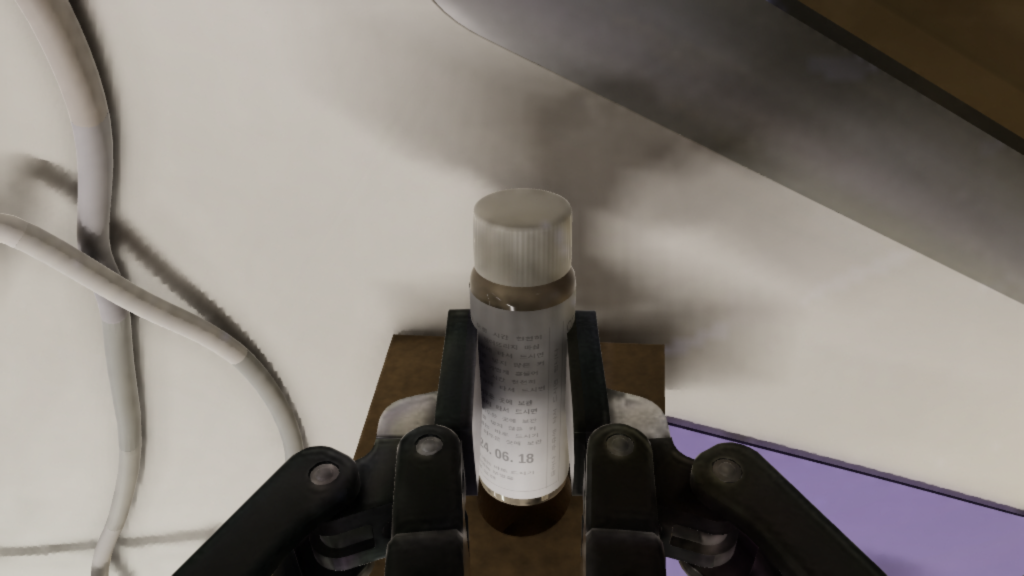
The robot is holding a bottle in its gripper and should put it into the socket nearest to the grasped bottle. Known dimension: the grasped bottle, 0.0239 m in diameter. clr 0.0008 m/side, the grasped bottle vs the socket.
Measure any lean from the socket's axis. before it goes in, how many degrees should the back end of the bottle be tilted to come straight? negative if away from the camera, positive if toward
+14°
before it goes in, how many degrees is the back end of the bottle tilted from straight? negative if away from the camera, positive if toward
-14°
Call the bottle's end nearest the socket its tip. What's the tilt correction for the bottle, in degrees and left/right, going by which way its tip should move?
7° right
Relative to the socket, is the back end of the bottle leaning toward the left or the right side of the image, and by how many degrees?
Toward the right side, 7 degrees
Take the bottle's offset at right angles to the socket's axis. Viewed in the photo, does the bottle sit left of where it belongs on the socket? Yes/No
No
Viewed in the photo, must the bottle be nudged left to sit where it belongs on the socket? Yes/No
Yes
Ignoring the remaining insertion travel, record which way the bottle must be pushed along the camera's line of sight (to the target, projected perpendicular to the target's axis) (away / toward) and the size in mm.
Toward, 1.8 mm
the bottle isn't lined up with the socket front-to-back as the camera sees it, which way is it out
back, away from the camera
